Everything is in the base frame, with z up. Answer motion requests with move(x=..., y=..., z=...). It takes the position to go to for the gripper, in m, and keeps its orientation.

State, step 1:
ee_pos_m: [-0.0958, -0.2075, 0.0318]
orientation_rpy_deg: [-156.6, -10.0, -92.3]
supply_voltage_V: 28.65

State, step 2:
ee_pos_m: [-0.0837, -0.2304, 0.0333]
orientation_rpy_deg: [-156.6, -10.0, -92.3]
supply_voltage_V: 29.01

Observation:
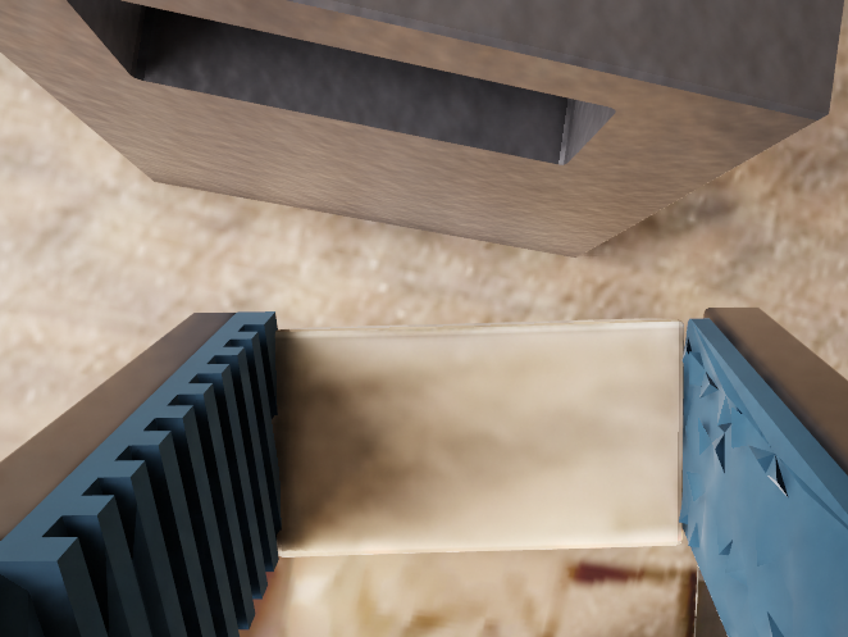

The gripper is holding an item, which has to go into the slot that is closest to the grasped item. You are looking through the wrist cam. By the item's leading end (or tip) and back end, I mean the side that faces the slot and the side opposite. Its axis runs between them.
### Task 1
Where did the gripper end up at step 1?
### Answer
[-0.0958, -0.2075, 0.0318]
